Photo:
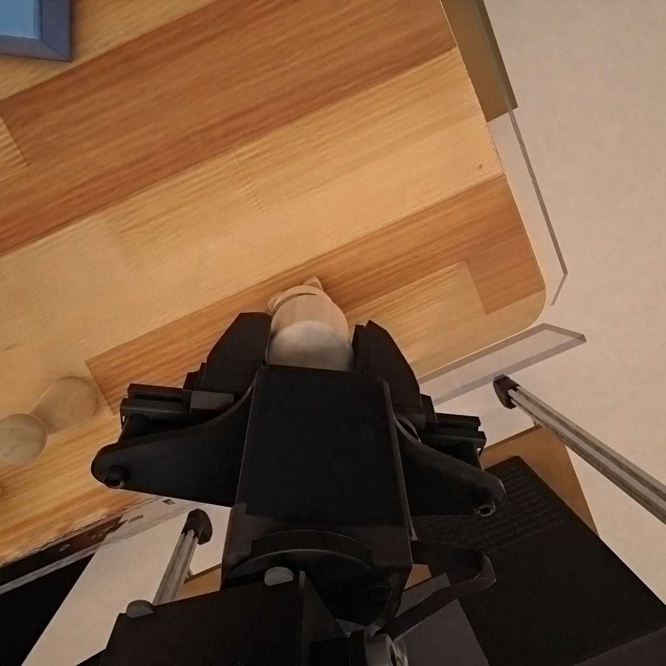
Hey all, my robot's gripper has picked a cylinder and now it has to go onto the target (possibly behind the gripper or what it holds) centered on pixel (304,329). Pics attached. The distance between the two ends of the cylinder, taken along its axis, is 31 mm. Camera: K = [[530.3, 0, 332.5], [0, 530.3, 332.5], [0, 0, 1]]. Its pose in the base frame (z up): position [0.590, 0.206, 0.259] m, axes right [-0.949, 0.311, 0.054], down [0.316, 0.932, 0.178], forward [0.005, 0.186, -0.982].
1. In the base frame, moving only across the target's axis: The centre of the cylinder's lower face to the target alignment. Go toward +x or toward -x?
+x
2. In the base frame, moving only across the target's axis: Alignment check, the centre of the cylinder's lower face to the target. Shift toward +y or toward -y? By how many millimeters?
-y, 0.2 mm
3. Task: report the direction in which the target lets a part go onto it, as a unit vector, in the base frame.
[0.00, 0.00, -1.00]
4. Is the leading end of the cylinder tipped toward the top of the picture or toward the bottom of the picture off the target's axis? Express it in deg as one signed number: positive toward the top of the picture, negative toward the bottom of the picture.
10
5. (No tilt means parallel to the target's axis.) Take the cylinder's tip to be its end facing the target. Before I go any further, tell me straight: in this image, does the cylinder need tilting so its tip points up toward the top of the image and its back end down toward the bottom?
No
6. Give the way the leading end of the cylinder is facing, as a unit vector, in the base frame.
[-0.06, -0.17, -0.98]
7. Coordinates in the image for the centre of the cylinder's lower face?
[309, 330]
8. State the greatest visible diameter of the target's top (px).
74 px
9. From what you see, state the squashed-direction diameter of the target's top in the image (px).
72 px
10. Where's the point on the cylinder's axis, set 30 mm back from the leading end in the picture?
[310, 362]
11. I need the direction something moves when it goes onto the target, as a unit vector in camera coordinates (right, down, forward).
[-0.05, -0.18, 0.98]
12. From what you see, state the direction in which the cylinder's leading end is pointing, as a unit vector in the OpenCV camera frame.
[-0.05, -0.35, 0.94]
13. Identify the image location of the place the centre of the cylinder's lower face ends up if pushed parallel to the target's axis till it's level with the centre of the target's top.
[309, 328]
